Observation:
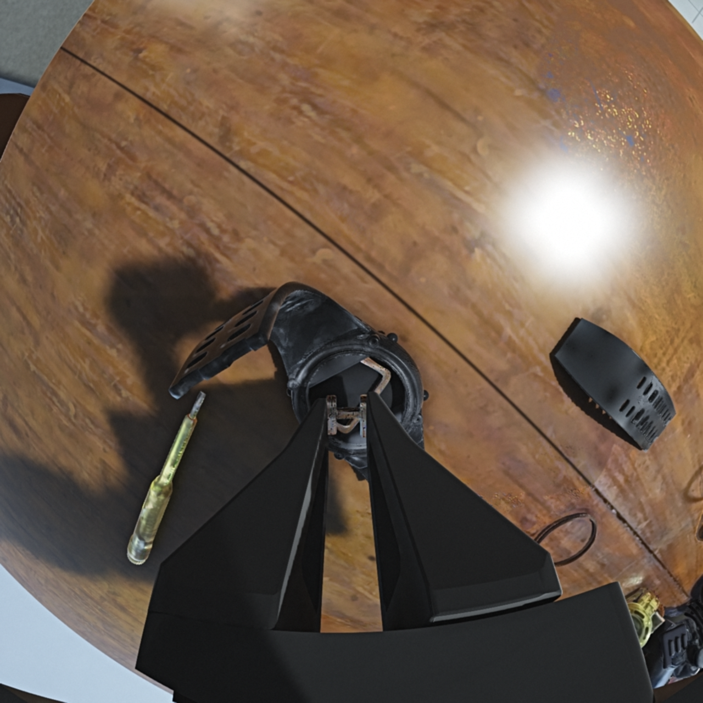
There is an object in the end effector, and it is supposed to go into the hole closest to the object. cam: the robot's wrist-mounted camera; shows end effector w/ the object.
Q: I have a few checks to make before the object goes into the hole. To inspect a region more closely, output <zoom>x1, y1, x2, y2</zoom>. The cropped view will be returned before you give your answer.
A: <zoom>220, 260, 440, 480</zoom>
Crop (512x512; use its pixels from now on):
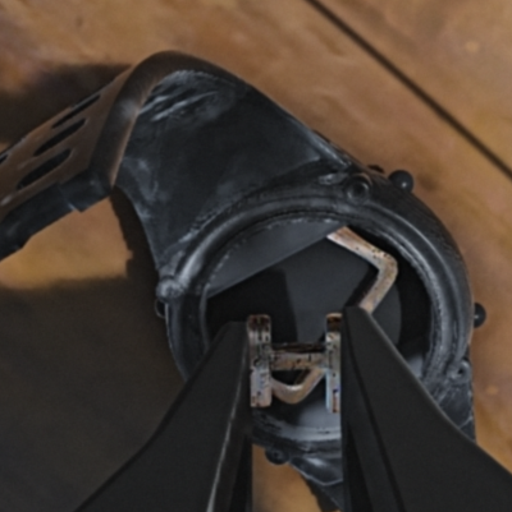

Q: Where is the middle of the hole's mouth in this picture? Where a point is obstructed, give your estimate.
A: x=314, y=333

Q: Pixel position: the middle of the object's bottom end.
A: x=298, y=359

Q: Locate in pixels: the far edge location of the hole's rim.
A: x=294, y=434

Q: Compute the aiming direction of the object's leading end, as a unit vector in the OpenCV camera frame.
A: [-0.01, -0.22, 0.98]

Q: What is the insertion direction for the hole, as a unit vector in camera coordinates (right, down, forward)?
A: [0.09, -0.28, 0.96]

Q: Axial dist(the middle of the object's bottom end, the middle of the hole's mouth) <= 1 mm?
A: no

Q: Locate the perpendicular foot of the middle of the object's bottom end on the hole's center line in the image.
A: x=309, y=361

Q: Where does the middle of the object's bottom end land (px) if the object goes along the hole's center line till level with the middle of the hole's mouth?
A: x=304, y=331

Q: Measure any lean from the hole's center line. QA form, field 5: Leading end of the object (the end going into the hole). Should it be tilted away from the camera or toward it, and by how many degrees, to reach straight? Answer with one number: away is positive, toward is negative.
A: -4.8°

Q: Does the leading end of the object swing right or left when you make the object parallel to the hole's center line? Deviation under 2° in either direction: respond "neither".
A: right
